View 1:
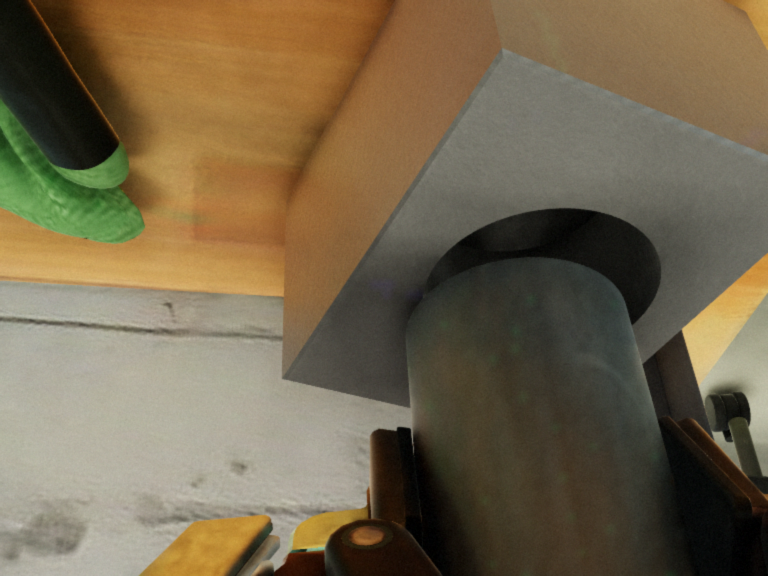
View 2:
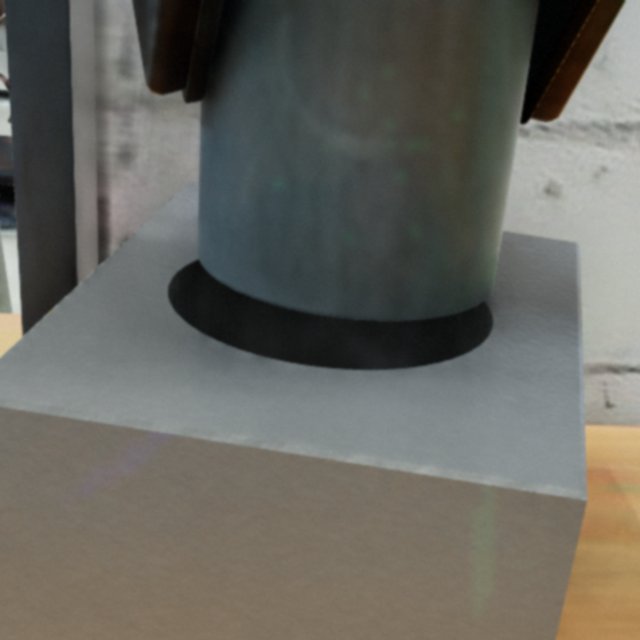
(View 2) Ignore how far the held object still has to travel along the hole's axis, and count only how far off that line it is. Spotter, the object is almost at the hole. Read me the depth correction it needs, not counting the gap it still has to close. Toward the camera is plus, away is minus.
+9 mm
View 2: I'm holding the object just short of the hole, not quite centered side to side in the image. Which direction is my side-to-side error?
Rightward.
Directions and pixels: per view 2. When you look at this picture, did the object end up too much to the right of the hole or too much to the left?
right
